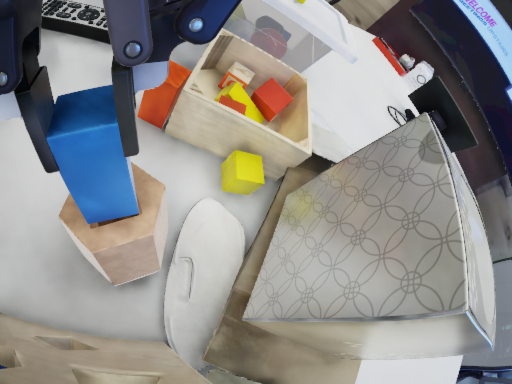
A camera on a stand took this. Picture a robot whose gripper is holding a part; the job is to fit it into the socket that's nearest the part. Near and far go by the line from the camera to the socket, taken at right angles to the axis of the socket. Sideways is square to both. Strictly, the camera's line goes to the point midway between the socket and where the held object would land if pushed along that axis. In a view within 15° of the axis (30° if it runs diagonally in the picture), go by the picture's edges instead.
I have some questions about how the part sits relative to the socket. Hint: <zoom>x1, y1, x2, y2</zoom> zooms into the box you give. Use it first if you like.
<zoom>0, 60, 220, 280</zoom>
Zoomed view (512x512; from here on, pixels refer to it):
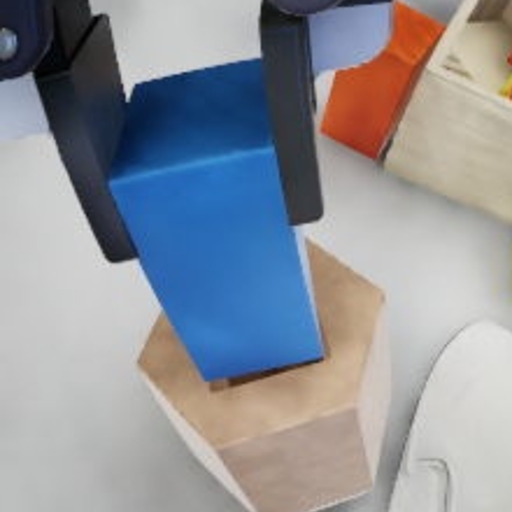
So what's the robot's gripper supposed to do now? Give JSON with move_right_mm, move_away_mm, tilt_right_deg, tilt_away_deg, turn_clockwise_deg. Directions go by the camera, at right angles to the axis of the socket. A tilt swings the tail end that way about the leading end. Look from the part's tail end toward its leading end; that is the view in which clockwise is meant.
{"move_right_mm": -0.4, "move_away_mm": 0.3, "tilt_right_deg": 2, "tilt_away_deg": 3, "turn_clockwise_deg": -7}
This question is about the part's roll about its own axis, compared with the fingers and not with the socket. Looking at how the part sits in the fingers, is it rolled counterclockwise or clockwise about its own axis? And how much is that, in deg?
0°
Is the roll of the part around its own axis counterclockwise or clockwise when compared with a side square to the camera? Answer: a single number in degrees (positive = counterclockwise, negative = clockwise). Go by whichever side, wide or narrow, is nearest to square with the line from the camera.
-13
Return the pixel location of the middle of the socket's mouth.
(258, 325)
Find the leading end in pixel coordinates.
(258, 318)
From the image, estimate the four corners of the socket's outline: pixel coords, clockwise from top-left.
(195, 295), (304, 266), (332, 358), (209, 395)
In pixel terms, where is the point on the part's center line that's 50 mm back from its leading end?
(205, 153)
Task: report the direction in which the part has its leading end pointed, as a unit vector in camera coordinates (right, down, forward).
[-0.23, 0.60, 0.77]
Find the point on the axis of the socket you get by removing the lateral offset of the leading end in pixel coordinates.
(256, 318)
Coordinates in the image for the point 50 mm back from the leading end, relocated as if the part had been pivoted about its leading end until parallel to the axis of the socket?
(215, 142)
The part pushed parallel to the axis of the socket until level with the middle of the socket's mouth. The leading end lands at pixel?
(260, 325)
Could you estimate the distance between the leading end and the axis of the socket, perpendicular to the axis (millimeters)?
0.5 mm
